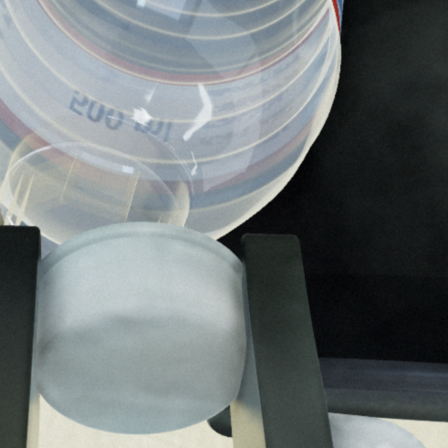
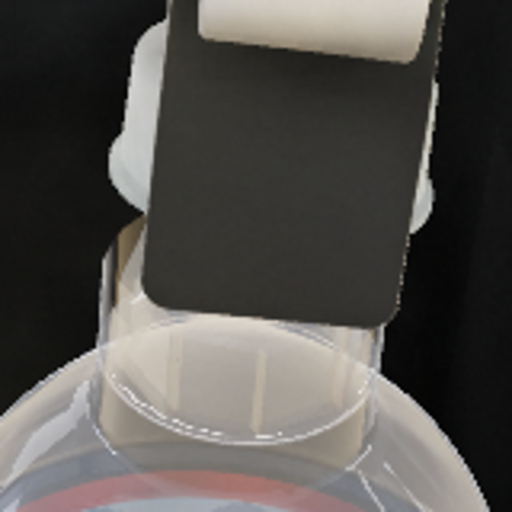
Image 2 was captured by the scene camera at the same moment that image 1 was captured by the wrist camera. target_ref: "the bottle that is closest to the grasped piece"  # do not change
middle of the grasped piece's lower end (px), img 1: (139, 300)
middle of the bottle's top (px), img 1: (76, 260)
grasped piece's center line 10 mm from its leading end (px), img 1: (141, 361)
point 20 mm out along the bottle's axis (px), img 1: (39, 377)
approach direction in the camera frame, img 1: [0.15, -0.68, 0.72]
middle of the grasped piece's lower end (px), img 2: (270, 184)
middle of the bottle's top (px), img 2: (246, 275)
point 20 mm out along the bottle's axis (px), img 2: (264, 83)
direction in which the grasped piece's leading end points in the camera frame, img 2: [-0.12, 0.91, 0.40]
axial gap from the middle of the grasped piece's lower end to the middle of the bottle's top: 3.5 mm
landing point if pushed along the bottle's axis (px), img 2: (267, 216)
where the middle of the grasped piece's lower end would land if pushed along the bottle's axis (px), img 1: (144, 281)
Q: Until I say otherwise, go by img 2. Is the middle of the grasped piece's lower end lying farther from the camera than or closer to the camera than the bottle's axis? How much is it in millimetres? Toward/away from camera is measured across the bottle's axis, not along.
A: farther, 9.2 mm
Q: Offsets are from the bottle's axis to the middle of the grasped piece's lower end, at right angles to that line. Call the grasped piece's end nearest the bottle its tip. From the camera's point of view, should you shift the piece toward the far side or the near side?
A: The near side
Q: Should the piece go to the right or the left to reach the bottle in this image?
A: The left
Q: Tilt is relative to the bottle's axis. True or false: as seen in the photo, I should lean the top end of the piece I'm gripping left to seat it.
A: True
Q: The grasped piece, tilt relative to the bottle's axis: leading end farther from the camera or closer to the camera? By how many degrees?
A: closer, 12 deg
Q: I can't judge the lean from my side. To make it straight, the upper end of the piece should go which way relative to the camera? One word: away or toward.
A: toward
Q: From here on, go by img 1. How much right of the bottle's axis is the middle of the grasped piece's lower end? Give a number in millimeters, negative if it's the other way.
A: 9.3
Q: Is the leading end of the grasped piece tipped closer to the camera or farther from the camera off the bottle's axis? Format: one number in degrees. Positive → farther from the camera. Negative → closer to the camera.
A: -1
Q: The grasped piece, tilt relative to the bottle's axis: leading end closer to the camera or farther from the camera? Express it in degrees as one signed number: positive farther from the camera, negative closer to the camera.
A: -1
